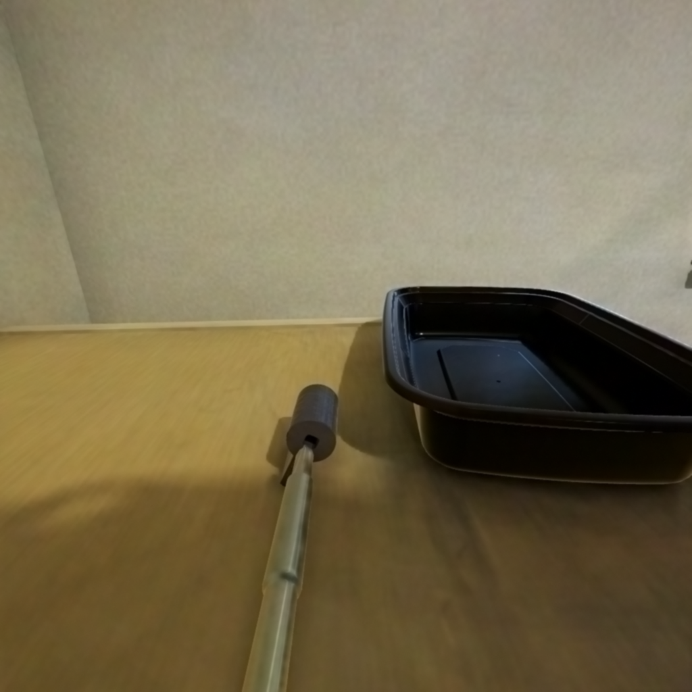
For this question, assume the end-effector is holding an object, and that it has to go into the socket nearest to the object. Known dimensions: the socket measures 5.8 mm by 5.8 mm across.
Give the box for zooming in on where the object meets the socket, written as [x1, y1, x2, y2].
[190, 350, 380, 540]
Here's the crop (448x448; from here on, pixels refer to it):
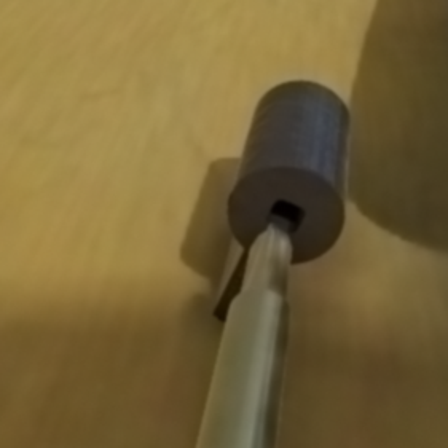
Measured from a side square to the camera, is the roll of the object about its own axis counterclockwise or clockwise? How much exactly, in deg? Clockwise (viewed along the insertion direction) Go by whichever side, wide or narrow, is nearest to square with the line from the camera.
clockwise, 33°
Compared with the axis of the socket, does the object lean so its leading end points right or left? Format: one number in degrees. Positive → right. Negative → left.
-1
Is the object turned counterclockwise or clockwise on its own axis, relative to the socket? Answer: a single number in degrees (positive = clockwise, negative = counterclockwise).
+14
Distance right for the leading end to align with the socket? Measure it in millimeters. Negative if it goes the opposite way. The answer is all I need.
+1.4
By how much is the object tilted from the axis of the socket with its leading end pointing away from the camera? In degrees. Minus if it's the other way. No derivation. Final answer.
+9
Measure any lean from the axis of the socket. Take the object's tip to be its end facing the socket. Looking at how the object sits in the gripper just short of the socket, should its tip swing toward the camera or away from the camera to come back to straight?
Its tip should swing 9° toward the camera.
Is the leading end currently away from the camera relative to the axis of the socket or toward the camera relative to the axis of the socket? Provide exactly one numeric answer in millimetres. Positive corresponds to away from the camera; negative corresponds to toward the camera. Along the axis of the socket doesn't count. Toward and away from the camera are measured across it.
-8.5
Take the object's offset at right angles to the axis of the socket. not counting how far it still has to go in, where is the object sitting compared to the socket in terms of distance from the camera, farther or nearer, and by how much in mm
nearer, 8.5 mm
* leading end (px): (274, 228)
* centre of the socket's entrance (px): (285, 216)
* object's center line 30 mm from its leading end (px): (252, 356)
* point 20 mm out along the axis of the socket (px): (271, 298)
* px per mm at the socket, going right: 5.9
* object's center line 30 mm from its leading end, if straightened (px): (244, 388)
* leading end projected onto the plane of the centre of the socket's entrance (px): (285, 173)
